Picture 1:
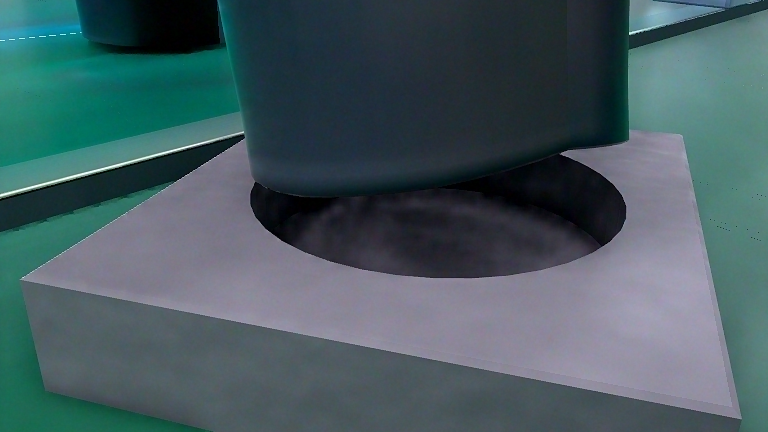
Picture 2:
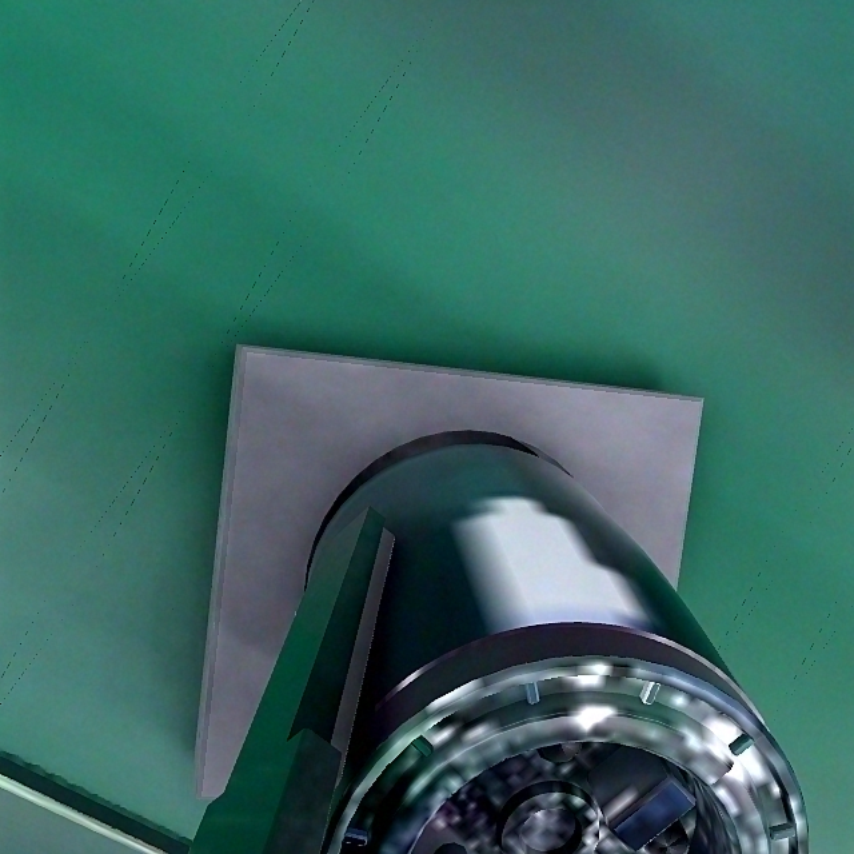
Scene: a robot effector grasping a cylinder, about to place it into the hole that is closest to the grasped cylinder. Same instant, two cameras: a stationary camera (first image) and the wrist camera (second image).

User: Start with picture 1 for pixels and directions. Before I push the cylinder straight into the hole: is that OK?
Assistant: No. Tilt the cylinder's tail end 8° right and 9° toward the camera, pivoting on its leading end. Move the cylinder 0.7 mm toward the camera. Then guide it straight in.

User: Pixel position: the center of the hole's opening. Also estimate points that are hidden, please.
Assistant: [435, 188]

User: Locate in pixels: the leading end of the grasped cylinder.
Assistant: [436, 155]

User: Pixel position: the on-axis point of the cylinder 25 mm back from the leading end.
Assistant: [423, 18]

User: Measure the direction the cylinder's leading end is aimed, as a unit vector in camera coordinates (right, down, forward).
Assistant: [0.11, 0.96, 0.26]

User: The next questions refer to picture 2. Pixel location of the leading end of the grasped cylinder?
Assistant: [467, 596]

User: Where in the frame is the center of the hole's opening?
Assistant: [462, 587]

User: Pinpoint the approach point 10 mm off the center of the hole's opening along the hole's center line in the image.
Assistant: [475, 599]

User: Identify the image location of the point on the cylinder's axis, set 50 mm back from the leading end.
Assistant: [510, 720]

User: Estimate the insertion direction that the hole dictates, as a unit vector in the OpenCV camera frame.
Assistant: [-0.24, -0.11, 0.96]

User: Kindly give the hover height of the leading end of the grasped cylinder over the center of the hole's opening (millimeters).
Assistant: 6.5 mm

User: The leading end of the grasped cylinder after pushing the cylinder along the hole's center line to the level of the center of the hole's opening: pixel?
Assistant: [459, 588]

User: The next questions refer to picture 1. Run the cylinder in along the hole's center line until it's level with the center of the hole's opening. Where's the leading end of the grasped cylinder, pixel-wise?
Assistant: [434, 187]
